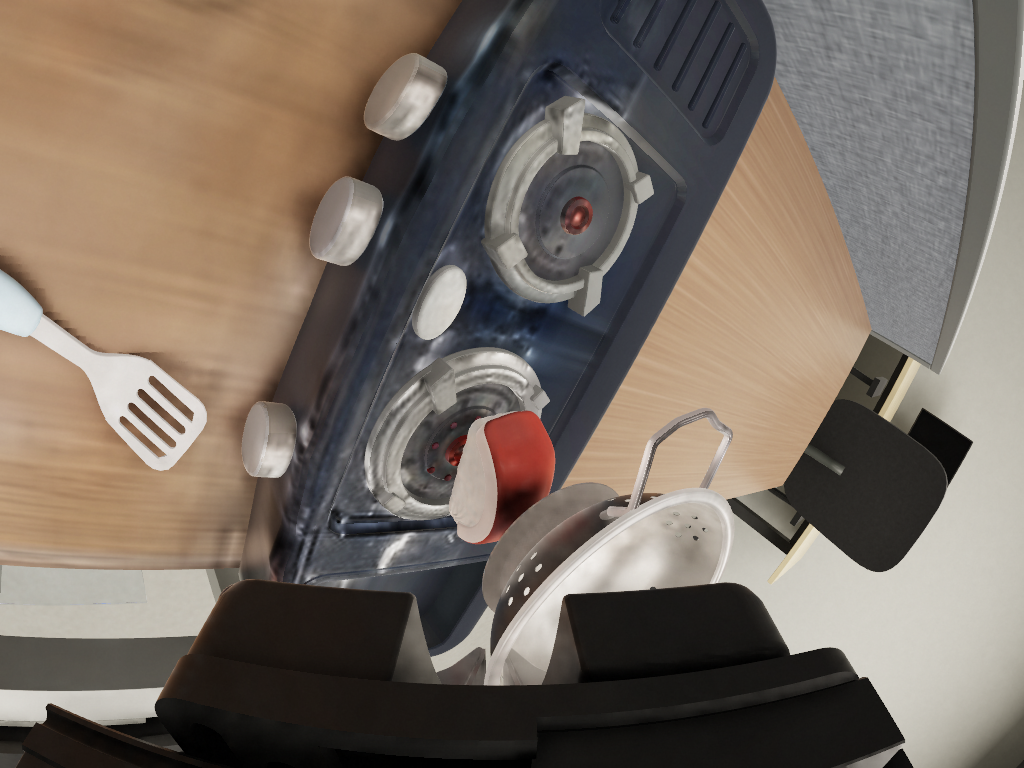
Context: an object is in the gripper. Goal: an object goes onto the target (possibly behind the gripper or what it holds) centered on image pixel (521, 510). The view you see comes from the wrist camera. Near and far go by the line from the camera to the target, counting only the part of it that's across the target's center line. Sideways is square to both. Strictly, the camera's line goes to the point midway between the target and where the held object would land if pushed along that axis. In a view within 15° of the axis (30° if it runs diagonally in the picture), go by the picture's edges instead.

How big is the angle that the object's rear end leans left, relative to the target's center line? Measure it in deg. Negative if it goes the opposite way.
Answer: 0
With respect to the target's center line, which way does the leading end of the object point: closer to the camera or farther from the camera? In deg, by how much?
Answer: Farther, 11°
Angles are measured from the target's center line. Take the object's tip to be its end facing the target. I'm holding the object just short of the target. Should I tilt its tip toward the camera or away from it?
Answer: Toward the camera.
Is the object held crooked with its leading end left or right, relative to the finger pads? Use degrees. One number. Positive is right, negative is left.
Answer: -29
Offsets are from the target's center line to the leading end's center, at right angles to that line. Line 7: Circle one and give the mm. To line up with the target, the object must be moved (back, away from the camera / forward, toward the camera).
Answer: Forward, toward the camera, 4 mm
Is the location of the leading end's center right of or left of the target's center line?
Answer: Left
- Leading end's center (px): [557, 554]
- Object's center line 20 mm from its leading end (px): [591, 589]
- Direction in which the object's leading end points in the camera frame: [-0.51, -0.37, 0.78]
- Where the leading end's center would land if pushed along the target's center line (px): [521, 517]
